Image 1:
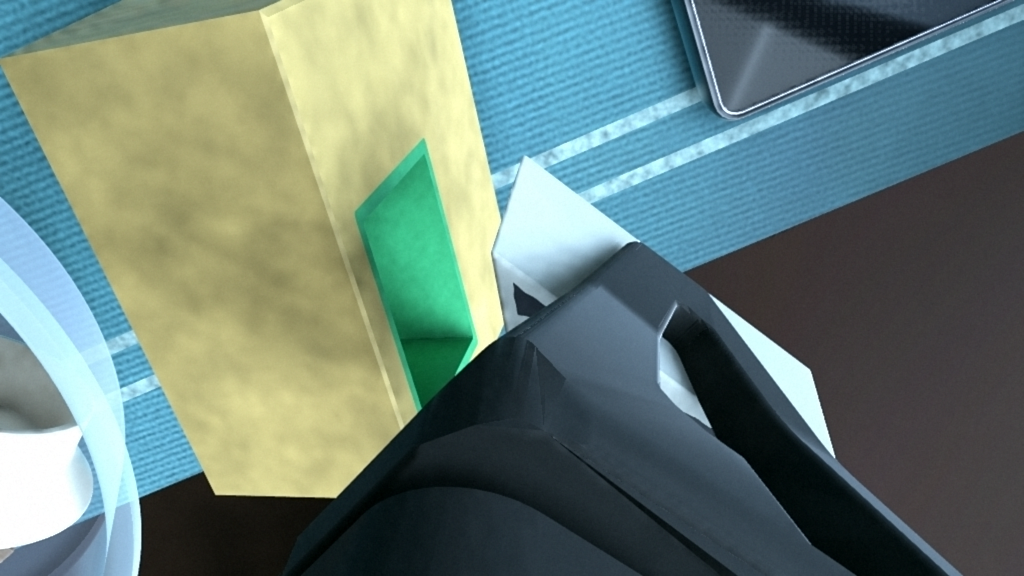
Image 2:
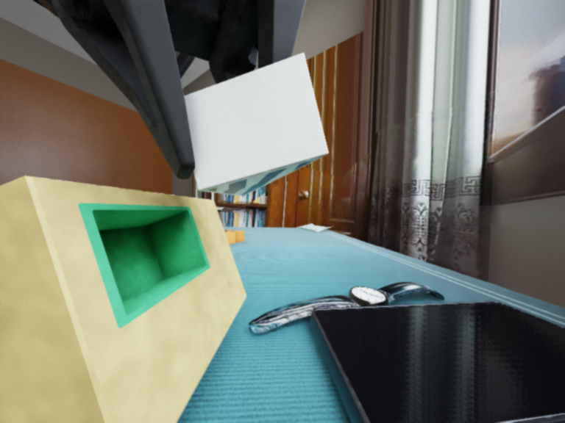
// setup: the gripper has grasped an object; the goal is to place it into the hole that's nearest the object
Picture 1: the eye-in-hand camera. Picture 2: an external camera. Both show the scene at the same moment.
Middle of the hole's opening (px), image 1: (426, 288)
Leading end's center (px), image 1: (529, 328)
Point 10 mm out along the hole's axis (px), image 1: (477, 285)
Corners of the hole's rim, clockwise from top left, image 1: (424, 152), (473, 337), (428, 429), (362, 222)
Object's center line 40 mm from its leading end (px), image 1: (830, 314)
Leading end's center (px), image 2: (217, 161)
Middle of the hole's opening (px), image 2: (167, 246)
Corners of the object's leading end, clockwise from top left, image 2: (172, 98), (229, 144), (243, 196), (197, 191)
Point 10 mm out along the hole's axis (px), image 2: (190, 238)
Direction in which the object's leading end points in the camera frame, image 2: [-0.96, 0.24, 0.12]
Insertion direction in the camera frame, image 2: [-0.94, 0.33, 0.07]
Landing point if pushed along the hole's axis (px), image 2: (160, 183)
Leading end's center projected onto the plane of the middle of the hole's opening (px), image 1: (356, 335)

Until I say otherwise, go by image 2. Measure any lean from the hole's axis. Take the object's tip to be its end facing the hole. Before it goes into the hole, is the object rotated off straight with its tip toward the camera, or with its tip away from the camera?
It's rotated with its tip away from the camera.

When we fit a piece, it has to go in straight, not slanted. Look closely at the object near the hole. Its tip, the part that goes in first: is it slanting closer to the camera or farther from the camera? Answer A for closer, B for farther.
B

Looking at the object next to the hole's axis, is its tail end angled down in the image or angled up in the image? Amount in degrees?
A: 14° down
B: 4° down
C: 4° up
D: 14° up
B

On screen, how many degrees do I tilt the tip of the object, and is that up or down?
4°, down

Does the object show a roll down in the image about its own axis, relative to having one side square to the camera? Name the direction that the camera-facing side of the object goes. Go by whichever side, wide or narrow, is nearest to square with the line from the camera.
No

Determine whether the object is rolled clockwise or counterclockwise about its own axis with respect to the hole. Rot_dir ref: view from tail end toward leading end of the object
Counterclockwise

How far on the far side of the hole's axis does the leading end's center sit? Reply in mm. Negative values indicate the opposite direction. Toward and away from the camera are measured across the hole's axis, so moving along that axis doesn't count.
14.0

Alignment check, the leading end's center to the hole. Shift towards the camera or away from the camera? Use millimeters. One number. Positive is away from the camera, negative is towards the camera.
-14.0

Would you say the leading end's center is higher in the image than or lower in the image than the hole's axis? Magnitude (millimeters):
Higher, 24.4 mm

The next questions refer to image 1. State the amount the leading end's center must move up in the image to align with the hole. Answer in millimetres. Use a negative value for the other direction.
7.2

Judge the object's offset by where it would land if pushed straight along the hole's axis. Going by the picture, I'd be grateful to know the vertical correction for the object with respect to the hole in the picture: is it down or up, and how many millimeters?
Up, 7.2 mm
